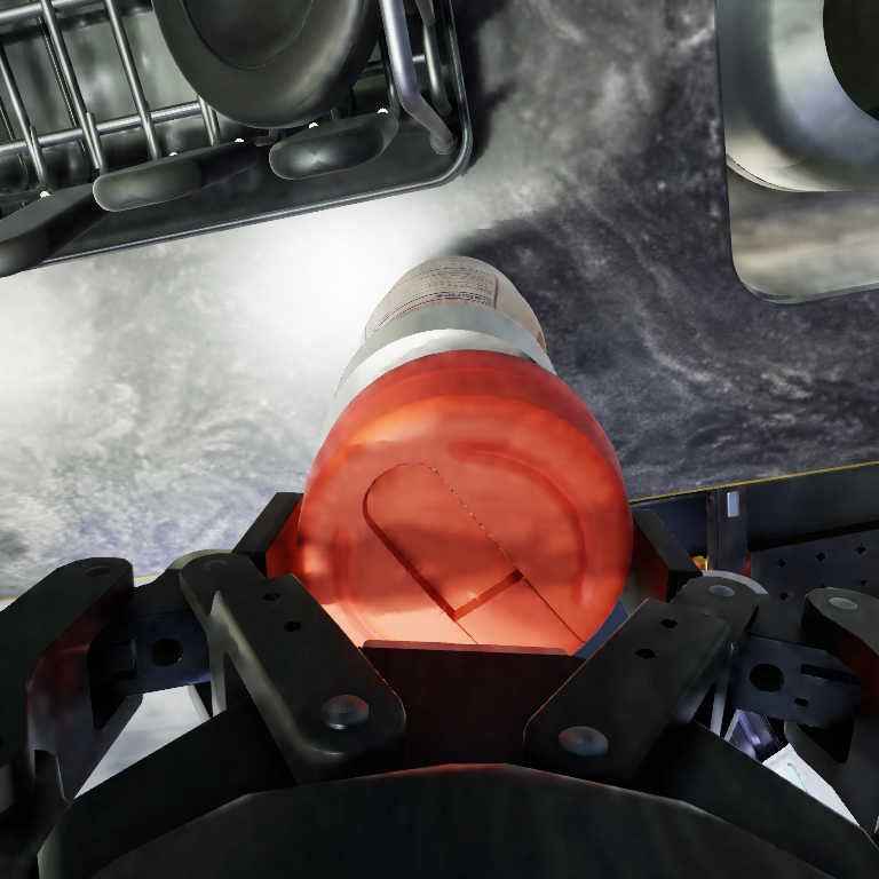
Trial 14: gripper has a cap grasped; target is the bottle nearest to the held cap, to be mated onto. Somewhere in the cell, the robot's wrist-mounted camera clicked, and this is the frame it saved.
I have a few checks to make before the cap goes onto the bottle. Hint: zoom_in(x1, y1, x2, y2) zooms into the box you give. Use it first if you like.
zoom_in(200, 160, 670, 630)
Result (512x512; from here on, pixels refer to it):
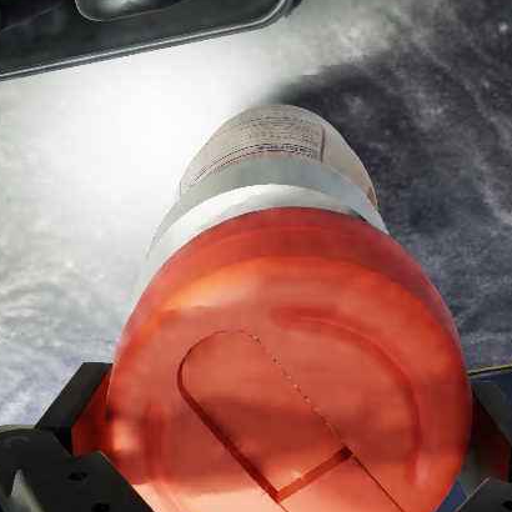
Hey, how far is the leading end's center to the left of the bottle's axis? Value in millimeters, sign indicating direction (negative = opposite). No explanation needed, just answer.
-4.2
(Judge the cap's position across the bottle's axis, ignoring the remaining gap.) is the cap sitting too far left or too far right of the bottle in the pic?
too far right
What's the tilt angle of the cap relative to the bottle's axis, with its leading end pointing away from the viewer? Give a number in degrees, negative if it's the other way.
-3
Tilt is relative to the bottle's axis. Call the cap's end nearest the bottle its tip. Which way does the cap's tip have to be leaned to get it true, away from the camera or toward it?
Away
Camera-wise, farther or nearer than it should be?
Farther
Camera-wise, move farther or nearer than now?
Nearer
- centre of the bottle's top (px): (269, 325)
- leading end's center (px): (285, 363)
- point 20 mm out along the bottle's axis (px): (266, 360)
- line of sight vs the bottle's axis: 22 degrees
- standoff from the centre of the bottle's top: 8.7 mm
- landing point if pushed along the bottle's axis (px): (285, 348)
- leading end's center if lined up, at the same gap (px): (268, 339)
